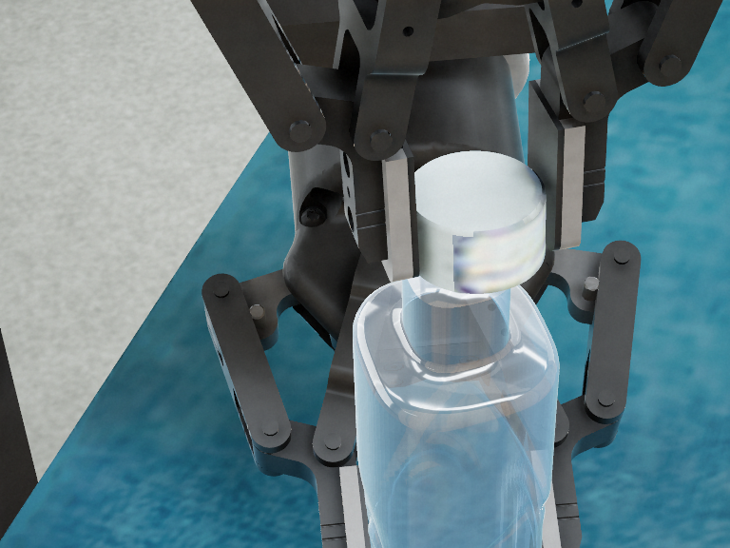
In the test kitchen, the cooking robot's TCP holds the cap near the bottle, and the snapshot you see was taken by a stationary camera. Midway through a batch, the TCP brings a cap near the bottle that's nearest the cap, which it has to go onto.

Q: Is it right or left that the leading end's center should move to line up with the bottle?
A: Left

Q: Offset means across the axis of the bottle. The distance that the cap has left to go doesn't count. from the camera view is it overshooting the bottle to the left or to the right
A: to the right

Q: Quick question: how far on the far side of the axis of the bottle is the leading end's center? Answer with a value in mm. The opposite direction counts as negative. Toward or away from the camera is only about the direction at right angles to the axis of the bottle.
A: 3.4

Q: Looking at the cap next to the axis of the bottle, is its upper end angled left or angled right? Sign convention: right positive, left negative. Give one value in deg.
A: -2

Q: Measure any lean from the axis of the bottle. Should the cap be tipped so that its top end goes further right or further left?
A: right

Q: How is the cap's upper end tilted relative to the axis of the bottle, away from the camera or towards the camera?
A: Away
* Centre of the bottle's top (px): (456, 266)
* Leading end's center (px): (475, 249)
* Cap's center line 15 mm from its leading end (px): (474, 200)
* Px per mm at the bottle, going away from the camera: 2.9
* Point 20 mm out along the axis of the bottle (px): (456, 207)
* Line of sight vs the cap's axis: 52°
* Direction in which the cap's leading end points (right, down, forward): [0.06, 0.78, 0.62]
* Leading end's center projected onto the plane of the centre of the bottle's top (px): (475, 256)
